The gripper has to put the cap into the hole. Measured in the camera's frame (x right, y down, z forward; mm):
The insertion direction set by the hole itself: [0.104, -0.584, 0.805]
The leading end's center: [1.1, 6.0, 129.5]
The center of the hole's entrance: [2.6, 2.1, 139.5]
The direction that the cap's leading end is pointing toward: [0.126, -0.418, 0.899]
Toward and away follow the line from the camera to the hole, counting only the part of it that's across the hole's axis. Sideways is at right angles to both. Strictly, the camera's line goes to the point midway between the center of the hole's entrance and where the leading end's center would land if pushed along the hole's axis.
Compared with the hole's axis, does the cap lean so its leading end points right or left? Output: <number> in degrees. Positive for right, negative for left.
2.6

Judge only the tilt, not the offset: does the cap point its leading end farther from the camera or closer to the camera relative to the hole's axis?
farther

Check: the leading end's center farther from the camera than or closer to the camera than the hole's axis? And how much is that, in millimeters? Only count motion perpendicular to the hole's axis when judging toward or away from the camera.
3 mm closer

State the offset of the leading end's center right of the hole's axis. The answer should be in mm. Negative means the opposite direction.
-1
